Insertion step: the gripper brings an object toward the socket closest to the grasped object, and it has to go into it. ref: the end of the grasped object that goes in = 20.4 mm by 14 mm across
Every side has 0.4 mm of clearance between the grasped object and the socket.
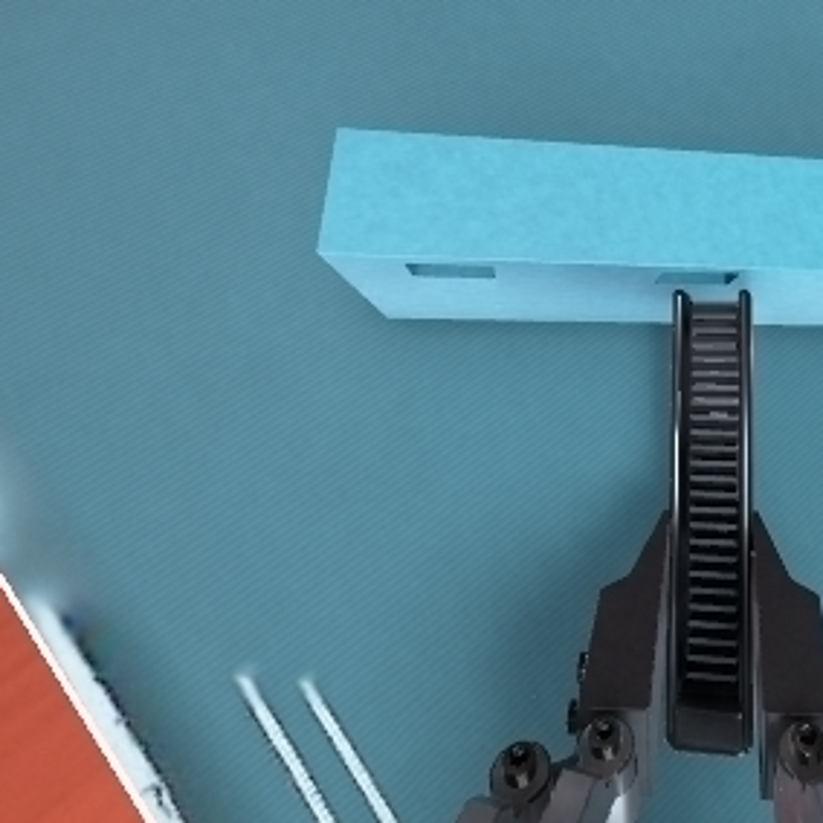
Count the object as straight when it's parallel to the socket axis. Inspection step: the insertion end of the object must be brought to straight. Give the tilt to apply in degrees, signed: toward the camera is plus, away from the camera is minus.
-6°
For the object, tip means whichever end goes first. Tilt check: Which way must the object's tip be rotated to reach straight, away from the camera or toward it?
The tip must be rotated 6° away from the camera.
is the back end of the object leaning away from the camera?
yes
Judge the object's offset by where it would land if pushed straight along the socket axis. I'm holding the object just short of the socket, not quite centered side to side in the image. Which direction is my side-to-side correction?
Leftward.
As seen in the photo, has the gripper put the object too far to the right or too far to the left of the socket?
It has put it too far to the right.
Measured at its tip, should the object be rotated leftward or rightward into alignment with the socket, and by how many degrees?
Leftward, 2°
